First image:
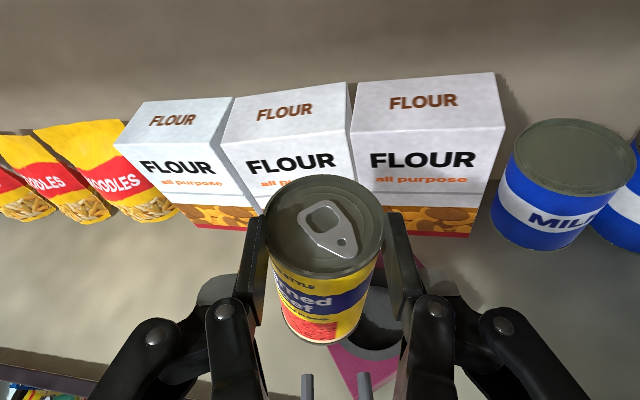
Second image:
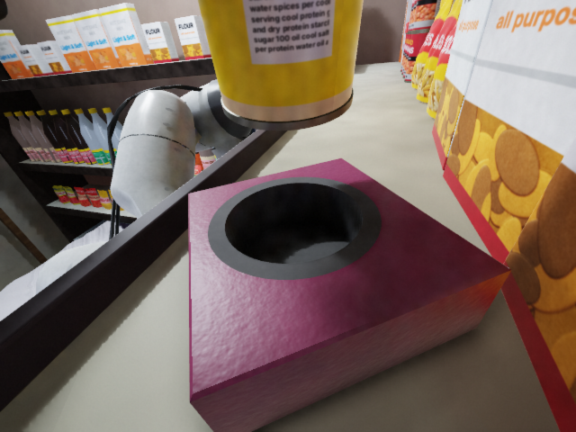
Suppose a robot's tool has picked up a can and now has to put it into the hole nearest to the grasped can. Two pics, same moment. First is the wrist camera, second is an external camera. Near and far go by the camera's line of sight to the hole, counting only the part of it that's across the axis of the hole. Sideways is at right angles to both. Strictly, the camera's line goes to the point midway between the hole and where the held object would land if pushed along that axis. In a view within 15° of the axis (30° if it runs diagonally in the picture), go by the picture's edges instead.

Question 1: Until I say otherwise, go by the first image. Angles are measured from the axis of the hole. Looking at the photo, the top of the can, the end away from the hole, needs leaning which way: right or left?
left
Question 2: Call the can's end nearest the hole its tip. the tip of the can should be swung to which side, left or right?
right
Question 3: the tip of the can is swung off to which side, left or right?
left
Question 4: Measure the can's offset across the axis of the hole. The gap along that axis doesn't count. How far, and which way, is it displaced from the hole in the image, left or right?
29 mm left
